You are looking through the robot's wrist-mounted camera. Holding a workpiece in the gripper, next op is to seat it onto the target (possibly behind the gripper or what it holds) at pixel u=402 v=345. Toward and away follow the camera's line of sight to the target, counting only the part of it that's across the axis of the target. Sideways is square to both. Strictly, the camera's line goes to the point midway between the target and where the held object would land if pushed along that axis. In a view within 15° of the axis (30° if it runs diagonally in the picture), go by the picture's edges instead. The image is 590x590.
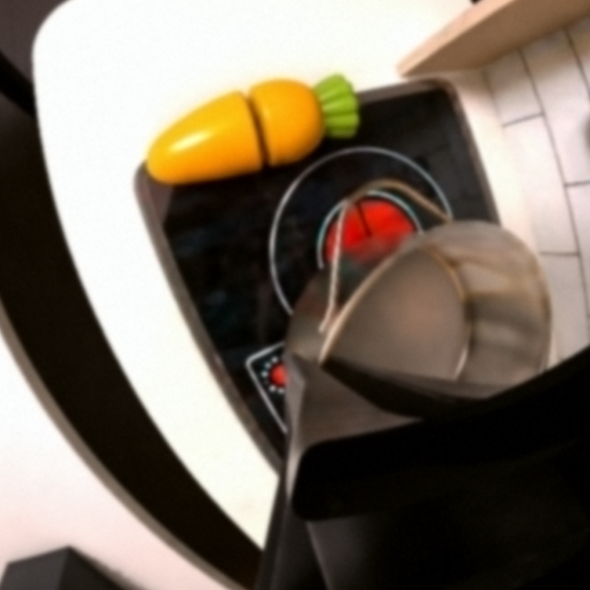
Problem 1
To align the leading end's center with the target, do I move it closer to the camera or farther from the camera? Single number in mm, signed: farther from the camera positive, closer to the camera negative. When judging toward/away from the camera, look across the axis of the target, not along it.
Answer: 19.7
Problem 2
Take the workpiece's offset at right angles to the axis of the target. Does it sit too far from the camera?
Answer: No.
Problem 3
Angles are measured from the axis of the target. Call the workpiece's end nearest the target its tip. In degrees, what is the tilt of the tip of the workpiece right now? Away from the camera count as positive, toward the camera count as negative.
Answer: -5°
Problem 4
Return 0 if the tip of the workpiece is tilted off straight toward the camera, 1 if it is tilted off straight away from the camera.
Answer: 0
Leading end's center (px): (389, 344)
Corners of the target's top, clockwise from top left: (141, 176), (446, 86), (535, 415), (353, 551)
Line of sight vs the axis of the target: 35 degrees
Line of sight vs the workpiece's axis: 38 degrees
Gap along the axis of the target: 18.2 mm
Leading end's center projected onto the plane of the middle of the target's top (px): (373, 335)
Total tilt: 5 degrees
